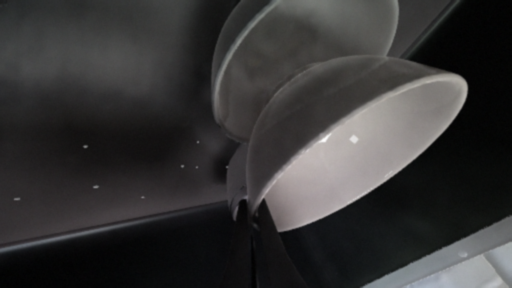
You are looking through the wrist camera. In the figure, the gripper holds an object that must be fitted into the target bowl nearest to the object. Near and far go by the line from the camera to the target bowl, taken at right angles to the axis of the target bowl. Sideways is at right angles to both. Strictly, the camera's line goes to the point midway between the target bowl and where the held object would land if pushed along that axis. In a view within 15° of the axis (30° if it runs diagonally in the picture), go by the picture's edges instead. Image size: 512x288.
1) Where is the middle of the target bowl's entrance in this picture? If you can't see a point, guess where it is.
x=308, y=80
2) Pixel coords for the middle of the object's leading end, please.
x=301, y=100
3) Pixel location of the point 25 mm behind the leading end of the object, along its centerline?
x=324, y=130
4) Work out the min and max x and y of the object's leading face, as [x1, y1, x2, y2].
[260, 60, 340, 131]
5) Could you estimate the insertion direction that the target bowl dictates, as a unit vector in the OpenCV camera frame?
[-0.43, -0.76, 0.49]
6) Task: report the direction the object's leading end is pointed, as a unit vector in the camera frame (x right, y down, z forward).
[-0.43, -0.74, 0.52]
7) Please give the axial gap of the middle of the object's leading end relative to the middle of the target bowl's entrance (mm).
2.7 mm
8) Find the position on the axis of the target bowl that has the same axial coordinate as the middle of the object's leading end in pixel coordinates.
x=311, y=83
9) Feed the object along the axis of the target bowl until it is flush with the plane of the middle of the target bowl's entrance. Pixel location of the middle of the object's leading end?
x=298, y=97
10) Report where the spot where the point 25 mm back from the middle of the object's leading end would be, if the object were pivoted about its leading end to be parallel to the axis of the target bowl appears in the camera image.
x=324, y=131
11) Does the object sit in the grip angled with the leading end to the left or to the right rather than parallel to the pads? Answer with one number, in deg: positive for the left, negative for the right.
18
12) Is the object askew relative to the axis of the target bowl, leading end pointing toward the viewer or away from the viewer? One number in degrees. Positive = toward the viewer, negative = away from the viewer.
-1
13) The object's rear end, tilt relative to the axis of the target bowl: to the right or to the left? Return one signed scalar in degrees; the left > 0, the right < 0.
-1
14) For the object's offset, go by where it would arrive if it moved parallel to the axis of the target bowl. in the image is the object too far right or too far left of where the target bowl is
too far left
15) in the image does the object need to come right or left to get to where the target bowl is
right
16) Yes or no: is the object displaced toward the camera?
No
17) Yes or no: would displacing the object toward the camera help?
Yes
